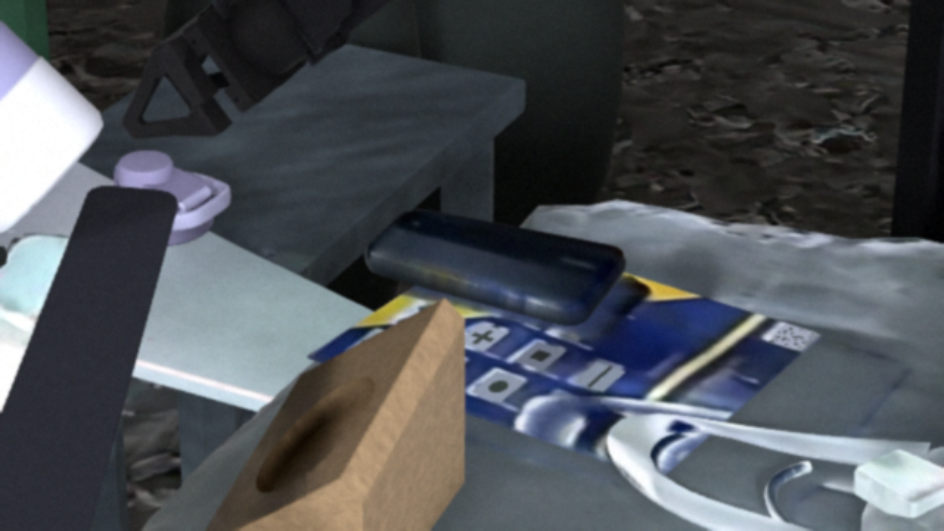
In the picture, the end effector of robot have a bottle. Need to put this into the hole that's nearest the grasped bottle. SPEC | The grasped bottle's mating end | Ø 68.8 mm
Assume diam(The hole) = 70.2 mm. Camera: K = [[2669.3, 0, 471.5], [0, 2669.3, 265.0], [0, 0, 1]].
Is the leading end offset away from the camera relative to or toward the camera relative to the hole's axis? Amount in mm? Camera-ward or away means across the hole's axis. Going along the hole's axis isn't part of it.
Can't tell exactly from this view: somewhere between 24.0 mm toward and 14.0 mm toward. I'd look again from closer, or from another side.
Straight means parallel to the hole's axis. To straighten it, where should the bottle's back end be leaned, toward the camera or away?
It should be leaned toward the camera.
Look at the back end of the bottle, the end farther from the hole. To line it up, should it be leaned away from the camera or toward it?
Toward it
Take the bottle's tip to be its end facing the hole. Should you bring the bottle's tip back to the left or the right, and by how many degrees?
The left, 2.8°
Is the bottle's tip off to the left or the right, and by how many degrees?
The right, 2.8°
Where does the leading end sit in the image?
(53, 180)
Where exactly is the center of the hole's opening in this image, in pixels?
(314, 434)
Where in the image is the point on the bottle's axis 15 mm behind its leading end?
(26, 156)
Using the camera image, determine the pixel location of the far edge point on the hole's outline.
(299, 418)
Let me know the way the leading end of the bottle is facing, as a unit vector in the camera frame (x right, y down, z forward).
[0.70, 0.68, 0.20]
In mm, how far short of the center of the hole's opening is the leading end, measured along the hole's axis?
164.9 mm
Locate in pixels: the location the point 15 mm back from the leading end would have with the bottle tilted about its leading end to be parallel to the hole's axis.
(28, 155)
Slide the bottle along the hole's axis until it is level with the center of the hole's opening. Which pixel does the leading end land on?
(315, 450)
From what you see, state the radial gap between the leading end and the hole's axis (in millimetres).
18.4
